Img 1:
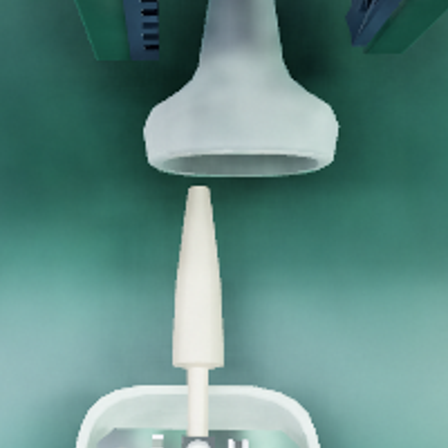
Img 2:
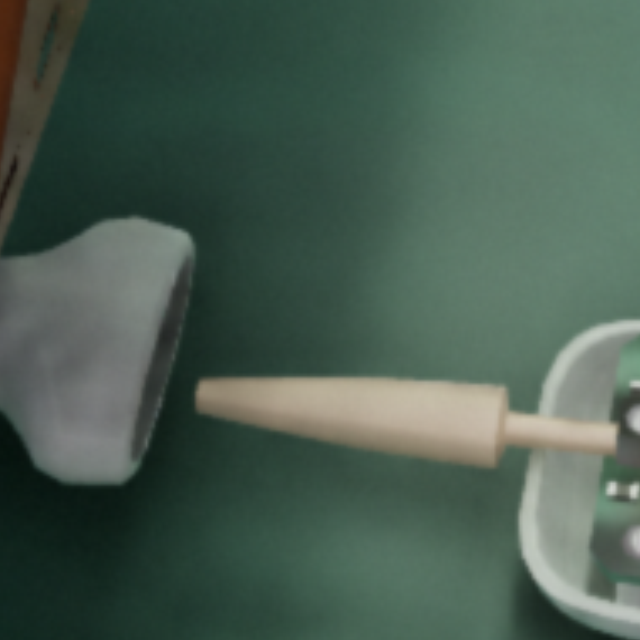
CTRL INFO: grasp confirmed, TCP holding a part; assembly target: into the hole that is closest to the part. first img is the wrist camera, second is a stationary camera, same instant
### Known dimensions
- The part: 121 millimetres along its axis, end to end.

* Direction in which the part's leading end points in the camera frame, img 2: [-0.99, -0.10, 0.03]
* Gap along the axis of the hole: 4.4 mm
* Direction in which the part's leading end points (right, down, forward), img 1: [0.02, -0.99, 0.15]
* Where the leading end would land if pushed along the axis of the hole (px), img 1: [199, 158]
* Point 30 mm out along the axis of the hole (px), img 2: [520, 414]
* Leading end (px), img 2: [199, 395]
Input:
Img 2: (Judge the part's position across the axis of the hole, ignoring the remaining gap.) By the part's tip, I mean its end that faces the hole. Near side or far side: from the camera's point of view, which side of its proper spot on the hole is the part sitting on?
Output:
Near side
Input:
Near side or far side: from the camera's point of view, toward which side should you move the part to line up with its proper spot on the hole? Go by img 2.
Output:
Far side
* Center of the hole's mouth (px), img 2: [161, 356]
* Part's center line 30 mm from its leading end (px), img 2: [568, 435]
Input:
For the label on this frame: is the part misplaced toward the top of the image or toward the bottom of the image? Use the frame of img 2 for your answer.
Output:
Bottom
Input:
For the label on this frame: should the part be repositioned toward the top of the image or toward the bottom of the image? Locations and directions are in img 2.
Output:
Top
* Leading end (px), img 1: [198, 189]
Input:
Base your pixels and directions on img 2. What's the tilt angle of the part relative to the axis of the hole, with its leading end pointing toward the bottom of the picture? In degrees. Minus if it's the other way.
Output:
3
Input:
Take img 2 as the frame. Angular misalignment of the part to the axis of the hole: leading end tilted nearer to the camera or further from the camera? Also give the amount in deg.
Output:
Further, 3°
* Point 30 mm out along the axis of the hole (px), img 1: [239, 375]
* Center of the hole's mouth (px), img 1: [239, 163]
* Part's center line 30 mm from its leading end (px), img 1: [197, 406]
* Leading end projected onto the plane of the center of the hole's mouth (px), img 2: [145, 386]
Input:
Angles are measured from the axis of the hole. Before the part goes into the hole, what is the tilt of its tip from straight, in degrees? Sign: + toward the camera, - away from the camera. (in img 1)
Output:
-5°
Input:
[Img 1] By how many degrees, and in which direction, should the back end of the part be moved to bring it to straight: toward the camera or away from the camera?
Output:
5°, away from the camera
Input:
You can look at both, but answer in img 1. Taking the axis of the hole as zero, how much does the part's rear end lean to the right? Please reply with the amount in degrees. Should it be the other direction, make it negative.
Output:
0
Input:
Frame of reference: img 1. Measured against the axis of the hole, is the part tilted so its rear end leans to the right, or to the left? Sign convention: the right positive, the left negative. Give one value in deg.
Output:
0
